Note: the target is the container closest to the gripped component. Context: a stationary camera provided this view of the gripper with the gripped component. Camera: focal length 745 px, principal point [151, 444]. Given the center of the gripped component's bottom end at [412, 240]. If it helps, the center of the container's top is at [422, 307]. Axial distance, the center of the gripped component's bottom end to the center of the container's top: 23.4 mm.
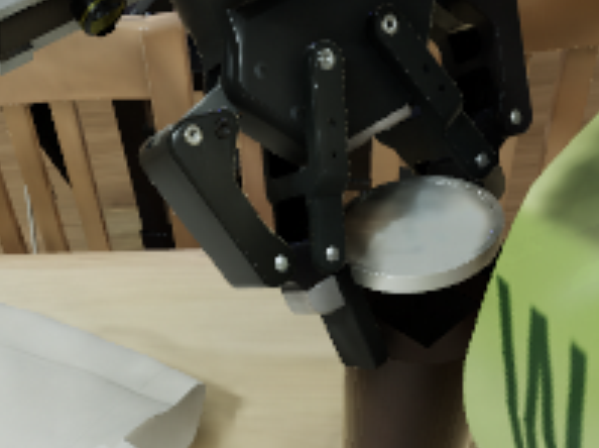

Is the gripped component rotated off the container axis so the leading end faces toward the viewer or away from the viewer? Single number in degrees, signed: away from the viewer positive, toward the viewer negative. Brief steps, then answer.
Leading end at [412, 240]
10 mm back along its center line: [412, 215]
If it were straight, that would be at [415, 216]
The difference has a component of 1.4 px away from the viewer
At about 1.97 px/mm, that's 1.4 / 1.97 = 0.7 mm
Its tail end leans asin(0.7 / 10) = 4° that way, so its leading end points toward the viewer
Final answer: -4
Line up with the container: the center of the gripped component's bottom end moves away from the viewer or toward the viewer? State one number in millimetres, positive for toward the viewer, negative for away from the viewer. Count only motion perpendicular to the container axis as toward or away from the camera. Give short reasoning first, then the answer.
Leading end at [412, 240], container at [422, 307]
Gap along the axis ≈ 23.4 mm
Pushed straight on, it lands at [407, 290]
Its miss has a component of 16.1 px away from the viewer
Scale that way ≈ 1.96 px/mm
Offset = 16.1 / 1.96 = 8.2 mm
Final answer: 8.2
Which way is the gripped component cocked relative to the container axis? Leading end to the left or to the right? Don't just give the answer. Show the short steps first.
Leading end at [412, 240]
10 mm back along its center line: [412, 215]
If it were straight, that would be at [415, 216]
The difference has a component of 3.0 px to the left
At about 3.14 px/mm, that's 3.0 / 3.14 = 1.0 mm
Its tail end leans asin(1.0 / 10) = 6° that way, so its leading end points to the right
Final answer: Right
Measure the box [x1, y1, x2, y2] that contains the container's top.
[345, 255, 504, 364]
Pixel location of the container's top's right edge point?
[504, 312]
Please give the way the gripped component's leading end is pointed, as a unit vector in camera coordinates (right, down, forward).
[0.26, 0.63, 0.73]
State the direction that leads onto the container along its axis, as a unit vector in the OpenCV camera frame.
[0.19, 0.57, 0.80]
